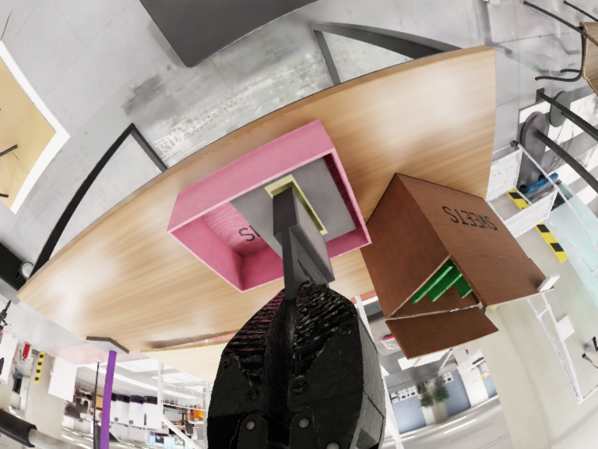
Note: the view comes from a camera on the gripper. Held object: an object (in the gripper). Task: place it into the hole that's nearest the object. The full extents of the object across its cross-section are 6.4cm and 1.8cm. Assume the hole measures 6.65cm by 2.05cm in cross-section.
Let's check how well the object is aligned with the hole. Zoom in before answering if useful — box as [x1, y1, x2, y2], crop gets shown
[190, 120, 400, 330]
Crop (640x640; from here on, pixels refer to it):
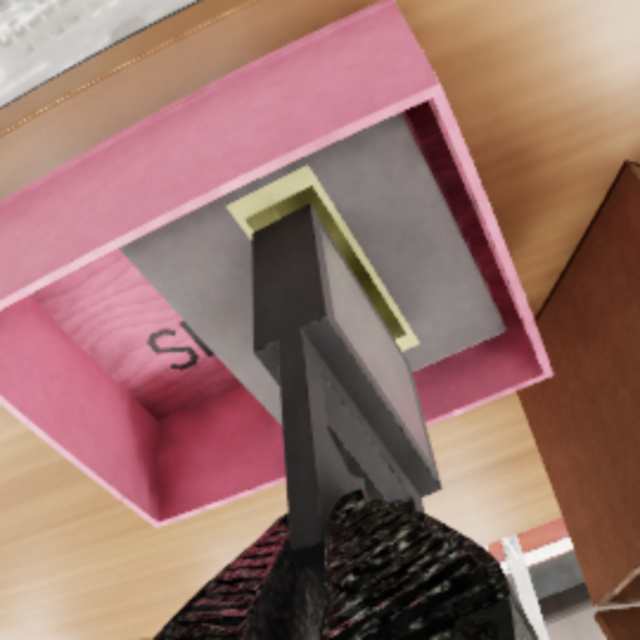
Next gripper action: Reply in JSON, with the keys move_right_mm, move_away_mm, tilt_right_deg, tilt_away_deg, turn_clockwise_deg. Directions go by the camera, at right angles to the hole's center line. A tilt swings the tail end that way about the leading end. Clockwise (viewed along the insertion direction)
{"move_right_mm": 0.3, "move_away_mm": -3.3, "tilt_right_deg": 1, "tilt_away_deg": 9, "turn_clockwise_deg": 1}
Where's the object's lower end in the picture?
(336, 303)
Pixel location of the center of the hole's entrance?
(332, 281)
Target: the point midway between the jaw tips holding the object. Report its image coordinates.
(334, 523)
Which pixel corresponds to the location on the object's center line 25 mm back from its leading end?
(345, 357)
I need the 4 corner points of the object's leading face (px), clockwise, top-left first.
(251, 233), (309, 202), (410, 364), (358, 388)
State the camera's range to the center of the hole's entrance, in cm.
22.9 cm
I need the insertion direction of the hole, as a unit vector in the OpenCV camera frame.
[-0.14, -0.70, 0.70]
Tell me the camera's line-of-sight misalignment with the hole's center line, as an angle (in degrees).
43
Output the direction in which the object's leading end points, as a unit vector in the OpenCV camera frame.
[-0.09, -0.58, 0.81]
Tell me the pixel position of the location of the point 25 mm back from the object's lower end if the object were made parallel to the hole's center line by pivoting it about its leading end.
(349, 367)
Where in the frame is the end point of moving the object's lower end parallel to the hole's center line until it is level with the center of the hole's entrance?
(333, 289)
